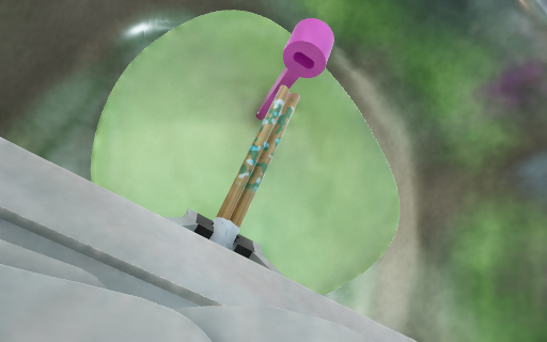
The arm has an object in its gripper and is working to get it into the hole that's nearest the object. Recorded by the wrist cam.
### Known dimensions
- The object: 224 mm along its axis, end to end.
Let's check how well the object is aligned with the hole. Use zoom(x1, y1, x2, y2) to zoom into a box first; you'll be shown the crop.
zoom(220, 20, 370, 170)
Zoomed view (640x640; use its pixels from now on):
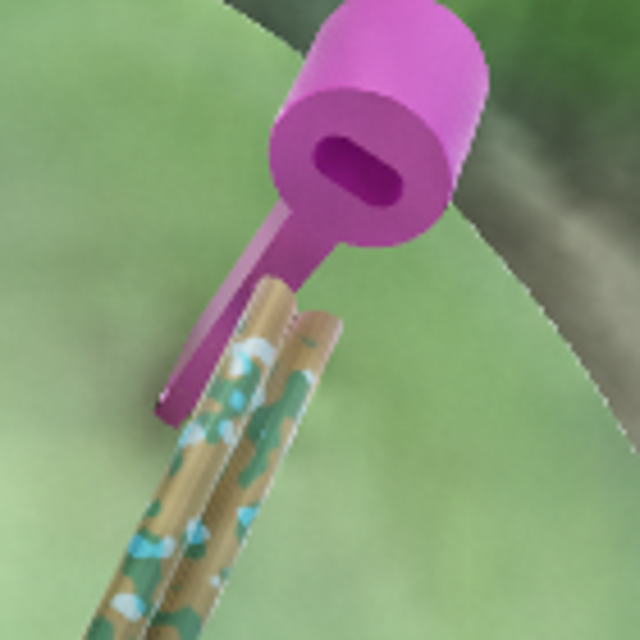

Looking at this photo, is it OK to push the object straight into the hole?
Not yet. Swing the object's back end 2.4° right and 9.1° towards the camera, pivoting on its leading end. Move the object 6.5 mm towards the camera. Then guide it straight in.
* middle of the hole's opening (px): [358, 172]
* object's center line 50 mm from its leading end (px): [163, 591]
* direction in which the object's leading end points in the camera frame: [0.38, -0.84, 0.38]
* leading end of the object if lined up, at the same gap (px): [317, 271]
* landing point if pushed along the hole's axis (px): [343, 204]
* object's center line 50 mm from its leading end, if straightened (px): [190, 570]
